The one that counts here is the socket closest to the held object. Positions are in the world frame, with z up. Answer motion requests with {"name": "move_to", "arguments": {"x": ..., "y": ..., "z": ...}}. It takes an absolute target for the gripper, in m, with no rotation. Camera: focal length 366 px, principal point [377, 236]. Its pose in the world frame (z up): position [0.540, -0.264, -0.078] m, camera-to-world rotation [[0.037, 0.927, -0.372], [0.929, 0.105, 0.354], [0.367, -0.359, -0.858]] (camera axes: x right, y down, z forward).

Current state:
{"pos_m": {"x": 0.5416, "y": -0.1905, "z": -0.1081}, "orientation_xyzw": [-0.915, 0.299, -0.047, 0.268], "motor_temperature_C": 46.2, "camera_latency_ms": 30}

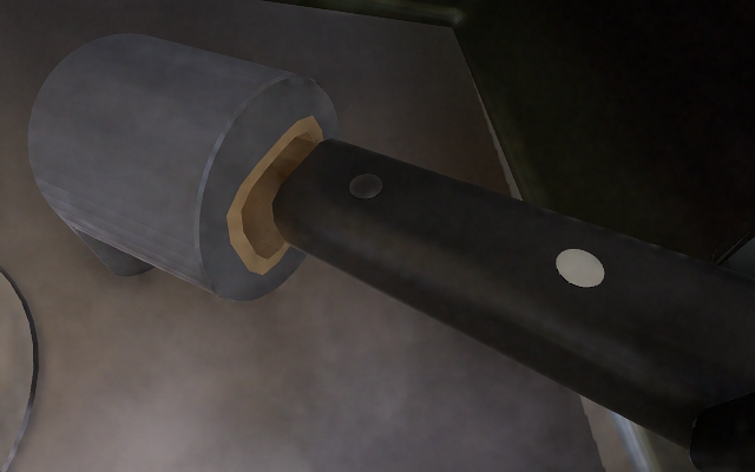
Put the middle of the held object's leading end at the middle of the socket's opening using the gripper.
{"name": "move_to", "arguments": {"x": 0.5433, "y": -0.1962, "z": -0.1082}}
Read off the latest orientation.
[-0.915, 0.299, -0.047, 0.268]
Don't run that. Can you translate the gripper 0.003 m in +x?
{"name": "move_to", "arguments": {"x": 0.5446, "y": -0.1905, "z": -0.1081}}
